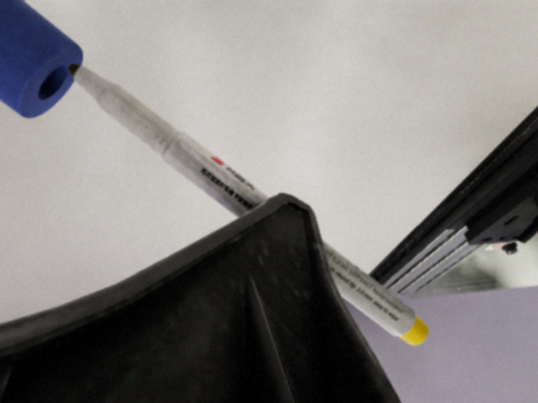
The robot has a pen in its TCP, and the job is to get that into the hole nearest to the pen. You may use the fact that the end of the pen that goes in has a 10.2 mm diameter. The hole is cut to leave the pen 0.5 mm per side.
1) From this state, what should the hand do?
Move the pen 6.2 mm toward the bottom of the picture and 4.9 mm to the far side. Then push it straight in.
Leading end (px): [70, 66]
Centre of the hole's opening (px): [53, 83]
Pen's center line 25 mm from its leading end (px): [152, 129]
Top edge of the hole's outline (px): [66, 66]
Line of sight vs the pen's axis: 69.7°
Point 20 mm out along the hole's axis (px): [118, 132]
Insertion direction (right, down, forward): [-0.76, -0.59, -0.25]
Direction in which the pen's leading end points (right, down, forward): [-0.77, -0.59, -0.23]
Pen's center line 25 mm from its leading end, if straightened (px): [152, 130]
